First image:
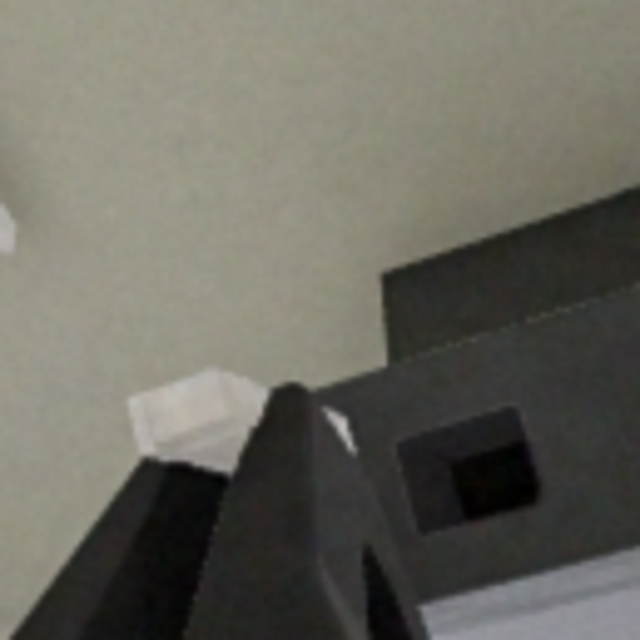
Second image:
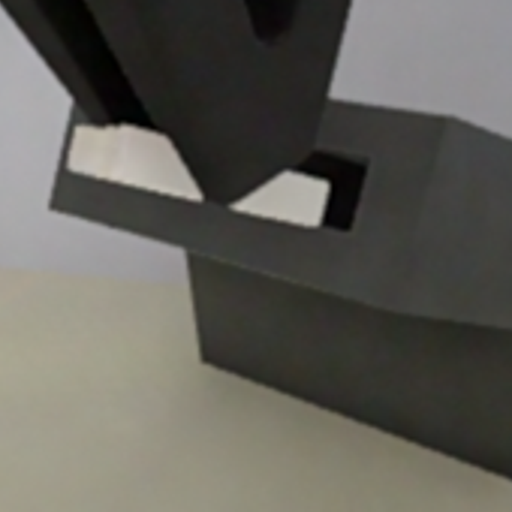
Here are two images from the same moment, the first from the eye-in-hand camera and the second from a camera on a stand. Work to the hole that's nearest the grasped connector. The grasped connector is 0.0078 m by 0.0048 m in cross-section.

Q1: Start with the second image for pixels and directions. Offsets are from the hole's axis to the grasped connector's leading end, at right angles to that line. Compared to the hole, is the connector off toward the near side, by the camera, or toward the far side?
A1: Toward the near side, 9.2 mm.

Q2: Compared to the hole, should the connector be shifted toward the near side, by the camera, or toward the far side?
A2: Toward the far side, 9.2 mm.

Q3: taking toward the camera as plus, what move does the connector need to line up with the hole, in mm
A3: -9.2 mm

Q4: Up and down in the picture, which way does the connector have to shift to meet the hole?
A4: Up

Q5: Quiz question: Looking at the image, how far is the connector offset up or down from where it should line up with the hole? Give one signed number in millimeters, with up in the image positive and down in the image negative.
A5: -2.1 mm
